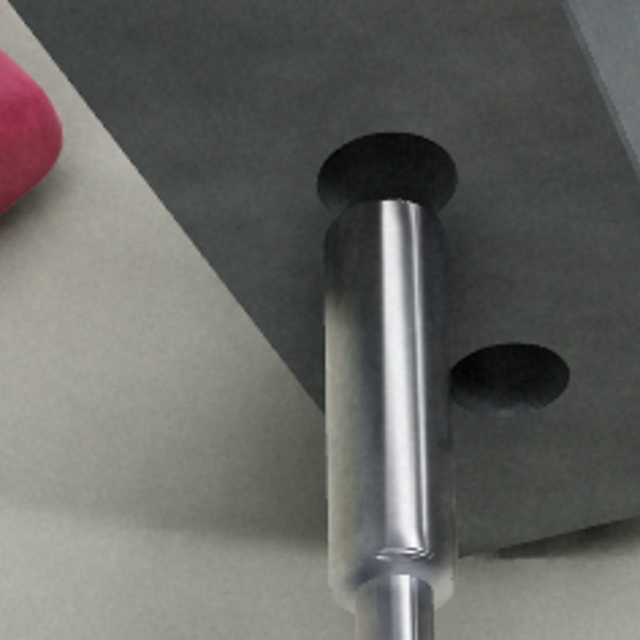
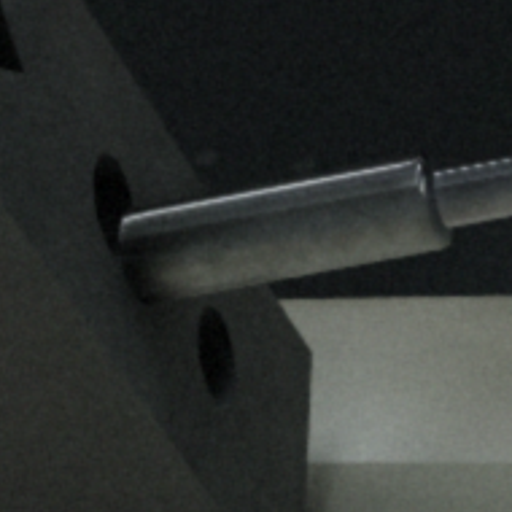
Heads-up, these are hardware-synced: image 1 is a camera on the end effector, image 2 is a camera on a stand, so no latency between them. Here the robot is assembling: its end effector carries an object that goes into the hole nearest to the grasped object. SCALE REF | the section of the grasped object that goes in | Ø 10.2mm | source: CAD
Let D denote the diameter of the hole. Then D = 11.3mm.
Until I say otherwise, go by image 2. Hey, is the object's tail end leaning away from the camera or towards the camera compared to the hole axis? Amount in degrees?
0.6 deg away
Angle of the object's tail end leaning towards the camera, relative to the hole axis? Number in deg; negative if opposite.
-0.6
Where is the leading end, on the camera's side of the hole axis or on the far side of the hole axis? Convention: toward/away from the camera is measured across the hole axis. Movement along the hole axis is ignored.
far side
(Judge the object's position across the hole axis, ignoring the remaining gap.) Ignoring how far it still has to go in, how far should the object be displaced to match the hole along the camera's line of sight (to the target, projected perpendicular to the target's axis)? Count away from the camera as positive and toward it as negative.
-3.1 mm
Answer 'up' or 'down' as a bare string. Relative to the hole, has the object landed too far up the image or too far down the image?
down
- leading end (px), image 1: [384, 237]
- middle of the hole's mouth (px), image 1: [386, 182]
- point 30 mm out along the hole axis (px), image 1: [390, 509]
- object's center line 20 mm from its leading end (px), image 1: [390, 444]
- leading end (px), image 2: [135, 257]
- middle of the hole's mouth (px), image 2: [114, 206]
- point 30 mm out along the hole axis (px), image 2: [389, 156]
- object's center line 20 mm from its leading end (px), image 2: [317, 222]
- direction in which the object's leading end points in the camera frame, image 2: [-0.94, 0.18, 0.28]
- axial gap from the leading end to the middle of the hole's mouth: 0.2 mm
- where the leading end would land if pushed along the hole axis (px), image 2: [133, 257]
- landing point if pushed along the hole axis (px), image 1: [384, 235]
